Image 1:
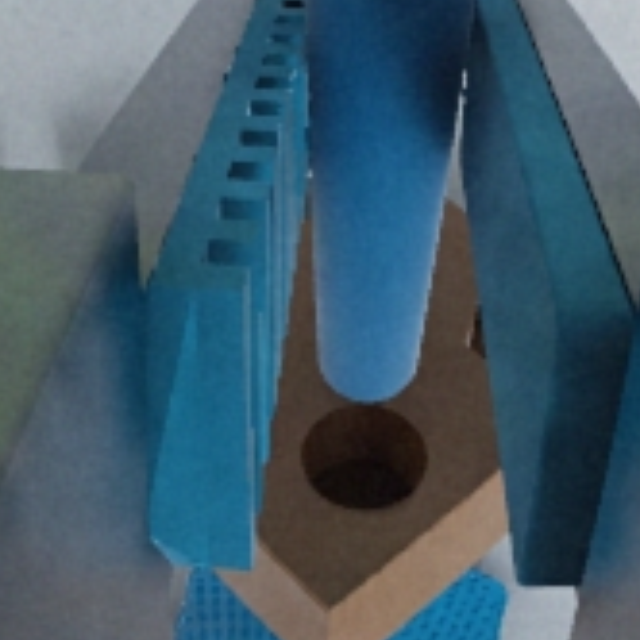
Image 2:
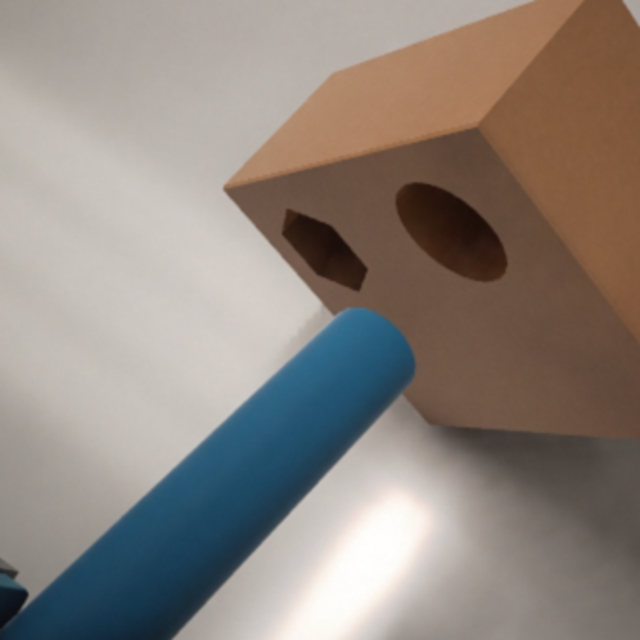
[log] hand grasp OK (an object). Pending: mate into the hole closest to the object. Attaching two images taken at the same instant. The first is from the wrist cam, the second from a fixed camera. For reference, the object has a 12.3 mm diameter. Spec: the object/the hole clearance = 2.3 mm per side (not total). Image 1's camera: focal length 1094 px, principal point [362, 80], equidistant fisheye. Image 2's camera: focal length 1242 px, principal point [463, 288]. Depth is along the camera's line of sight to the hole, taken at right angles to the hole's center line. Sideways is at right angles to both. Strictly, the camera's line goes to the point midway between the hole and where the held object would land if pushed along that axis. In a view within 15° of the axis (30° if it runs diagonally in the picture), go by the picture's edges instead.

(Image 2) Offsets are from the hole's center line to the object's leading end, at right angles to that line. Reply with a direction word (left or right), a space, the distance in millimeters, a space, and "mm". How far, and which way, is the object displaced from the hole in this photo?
right 1.8 mm
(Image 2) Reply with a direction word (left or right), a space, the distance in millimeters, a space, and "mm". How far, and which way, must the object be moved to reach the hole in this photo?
left 1.8 mm
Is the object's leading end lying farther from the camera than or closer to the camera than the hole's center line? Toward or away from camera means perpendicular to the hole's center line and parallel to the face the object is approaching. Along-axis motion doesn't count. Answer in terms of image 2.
farther
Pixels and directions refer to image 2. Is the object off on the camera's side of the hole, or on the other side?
the other side
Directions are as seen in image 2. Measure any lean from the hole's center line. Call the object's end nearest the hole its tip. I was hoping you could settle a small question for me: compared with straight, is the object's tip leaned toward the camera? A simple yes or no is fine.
No
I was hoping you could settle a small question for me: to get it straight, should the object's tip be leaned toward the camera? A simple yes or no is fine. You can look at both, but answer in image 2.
Yes
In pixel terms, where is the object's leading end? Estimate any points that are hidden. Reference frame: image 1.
[367, 357]
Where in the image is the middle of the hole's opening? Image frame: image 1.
[364, 456]
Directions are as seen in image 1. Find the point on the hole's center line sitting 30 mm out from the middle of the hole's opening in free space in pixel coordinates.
[374, 316]
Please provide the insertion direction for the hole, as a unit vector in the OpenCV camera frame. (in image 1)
[-0.04, 0.78, 0.62]
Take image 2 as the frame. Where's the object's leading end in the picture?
[375, 348]
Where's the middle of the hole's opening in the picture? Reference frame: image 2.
[450, 233]
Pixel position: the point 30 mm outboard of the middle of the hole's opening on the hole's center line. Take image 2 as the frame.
[304, 411]
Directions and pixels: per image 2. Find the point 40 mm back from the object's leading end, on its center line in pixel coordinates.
[149, 574]
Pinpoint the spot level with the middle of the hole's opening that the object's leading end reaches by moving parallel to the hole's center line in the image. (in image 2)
[452, 253]
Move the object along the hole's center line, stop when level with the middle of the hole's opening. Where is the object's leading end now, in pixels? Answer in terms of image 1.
[362, 430]
